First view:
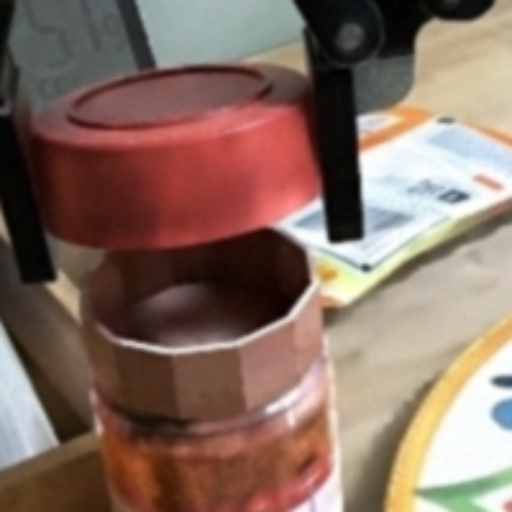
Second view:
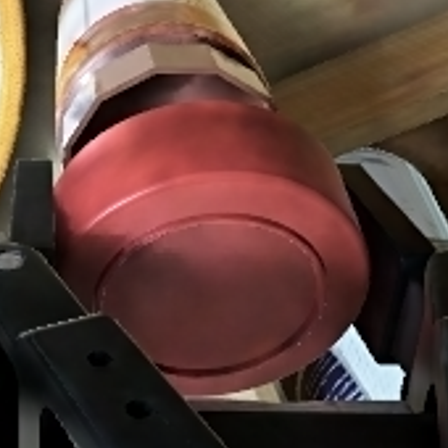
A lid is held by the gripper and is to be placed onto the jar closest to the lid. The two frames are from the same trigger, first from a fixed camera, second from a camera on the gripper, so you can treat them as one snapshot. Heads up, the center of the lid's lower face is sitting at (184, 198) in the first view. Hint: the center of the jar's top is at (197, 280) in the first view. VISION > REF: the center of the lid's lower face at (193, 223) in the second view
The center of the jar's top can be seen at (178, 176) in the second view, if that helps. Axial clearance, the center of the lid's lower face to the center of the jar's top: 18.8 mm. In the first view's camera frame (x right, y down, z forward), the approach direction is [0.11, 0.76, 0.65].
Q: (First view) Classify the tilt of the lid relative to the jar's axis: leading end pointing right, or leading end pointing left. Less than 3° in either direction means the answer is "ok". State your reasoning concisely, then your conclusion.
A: Leading end at (184, 198)
20 mm back along its center line: (168, 97)
If it were straight, that would be at (169, 105)
The difference has a component of 0.4 px left
At about 5.3 px/mm, that's 0.4 / 5.3 = 0.1 mm
Its tail end leans asin(0.1 / 20) = 0° that way
Answer: ok
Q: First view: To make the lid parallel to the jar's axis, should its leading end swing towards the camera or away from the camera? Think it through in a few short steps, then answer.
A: If it were straight, the lid would be seen about 60° from end-on
It's seen about 72° from end-on
Its tail end leans 72 - 60 = 12° away from the camera, so its leading end points towards the camera
Answer: away
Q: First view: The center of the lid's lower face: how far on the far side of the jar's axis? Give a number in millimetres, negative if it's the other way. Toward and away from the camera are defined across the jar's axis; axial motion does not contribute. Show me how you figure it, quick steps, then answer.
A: The first view: leading end at (184, 198), jar at (197, 280)
The second view: leading end at (193, 223), jar at (178, 176)
Let g be the gap along the axis, d the offset away from the first view's camera, and s the offset to the right in the first view
s ≈ -0.2 mm
In the first view it looks 16.2 mm out along the axis: 0.84 g + 0.55 d = 16.2
In the second view it looks 9.4 mm out along the axis: 0.46 g + 0.85 d - 0.27 s = 9.4
Solving: g = 18.7 mm, d = 0.9 mm
Answer: 0.9
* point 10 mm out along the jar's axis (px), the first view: (191, 238)
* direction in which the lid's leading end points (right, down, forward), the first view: [0.13, 0.87, 0.47]
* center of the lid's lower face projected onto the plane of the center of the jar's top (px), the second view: (179, 179)
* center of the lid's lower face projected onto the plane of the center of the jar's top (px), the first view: (196, 278)
